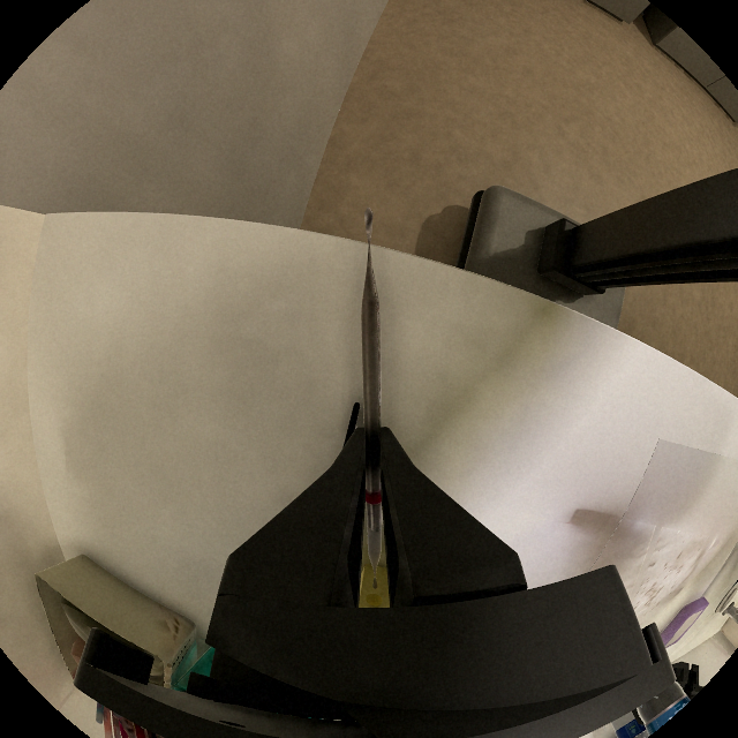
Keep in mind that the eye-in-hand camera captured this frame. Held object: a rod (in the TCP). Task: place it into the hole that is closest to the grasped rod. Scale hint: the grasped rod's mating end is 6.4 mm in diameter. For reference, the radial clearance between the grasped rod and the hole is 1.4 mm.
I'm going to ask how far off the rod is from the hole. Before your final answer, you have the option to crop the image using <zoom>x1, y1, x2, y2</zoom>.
<zoom>310, 520, 430, 640</zoom>
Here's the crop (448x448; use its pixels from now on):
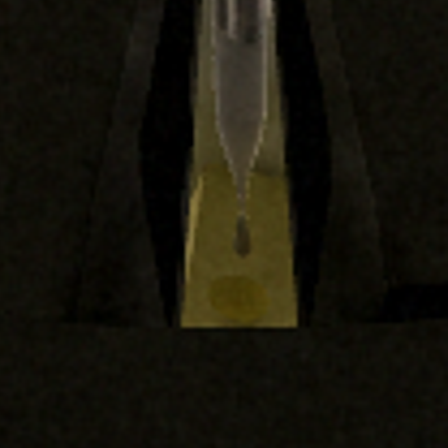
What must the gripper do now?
Swing the rod's rear end 12° to the right and 12° away from the viewer, pivoting on its leading end. Shift the rod 2 mm to the right and 6 mm toward the viewer. Then guide it straight in.
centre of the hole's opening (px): (239, 297)
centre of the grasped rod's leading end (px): (242, 255)
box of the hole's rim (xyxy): [207, 274, 269, 321]
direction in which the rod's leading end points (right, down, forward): [0.02, 0.96, 0.29]
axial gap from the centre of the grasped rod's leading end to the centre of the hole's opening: 3 mm
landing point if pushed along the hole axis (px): (237, 267)
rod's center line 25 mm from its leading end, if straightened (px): (289, 143)
